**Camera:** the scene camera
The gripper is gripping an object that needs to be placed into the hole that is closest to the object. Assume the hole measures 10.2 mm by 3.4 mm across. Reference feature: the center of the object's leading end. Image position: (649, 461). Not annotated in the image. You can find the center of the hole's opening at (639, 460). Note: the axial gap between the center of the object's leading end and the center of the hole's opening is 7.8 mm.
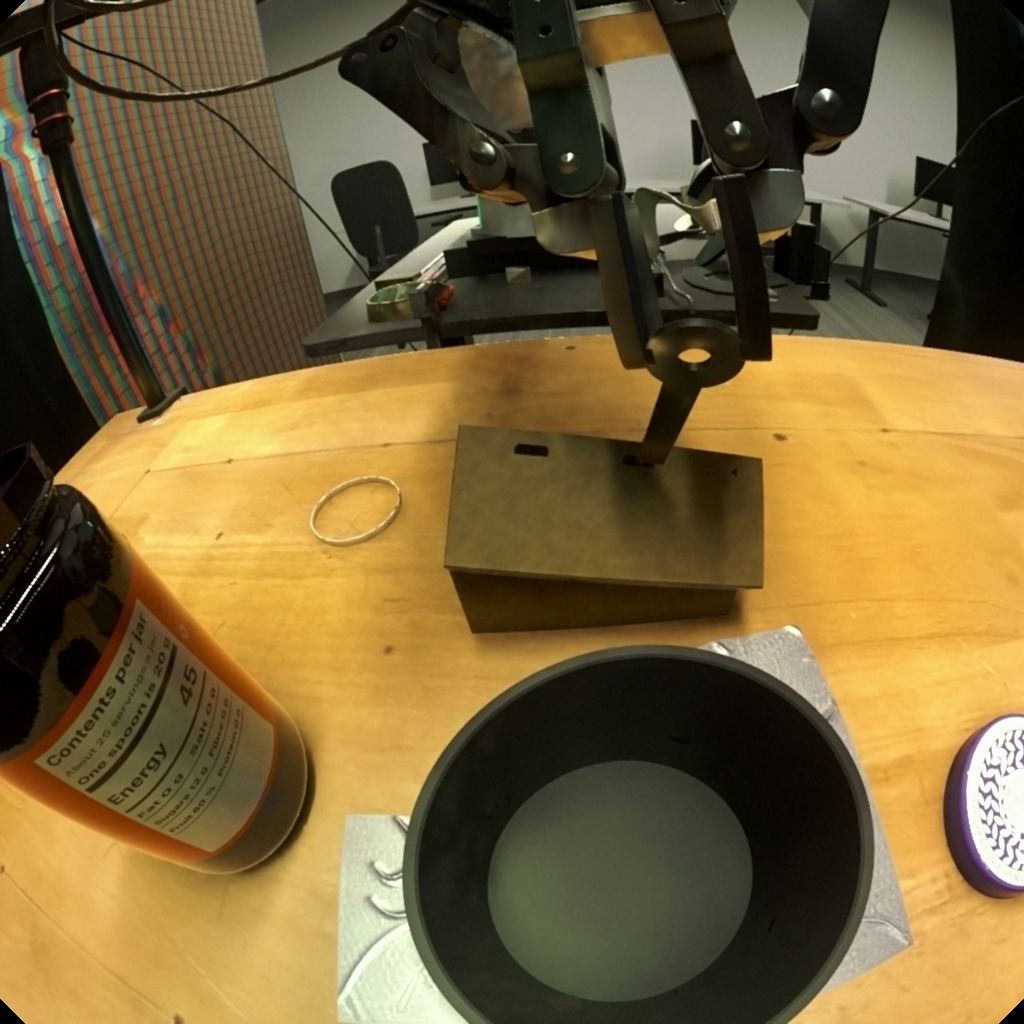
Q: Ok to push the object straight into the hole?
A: No. Tilt the object's rear end 4° to the right and 12° toward the bottom of the picture, pivoting on its leading end. Roll it 6° anticlockwise, as seen from its rear end. Shift the object 1 mm to the left and 2 mm toward the top of the picture. Then guide it straight in.
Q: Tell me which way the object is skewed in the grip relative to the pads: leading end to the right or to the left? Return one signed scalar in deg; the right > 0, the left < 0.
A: -24
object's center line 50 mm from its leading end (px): (699, 347)
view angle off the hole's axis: 23°
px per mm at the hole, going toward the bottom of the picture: 3.2
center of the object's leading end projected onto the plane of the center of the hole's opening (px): (641, 468)
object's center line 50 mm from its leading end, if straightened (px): (726, 391)
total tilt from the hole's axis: 12°
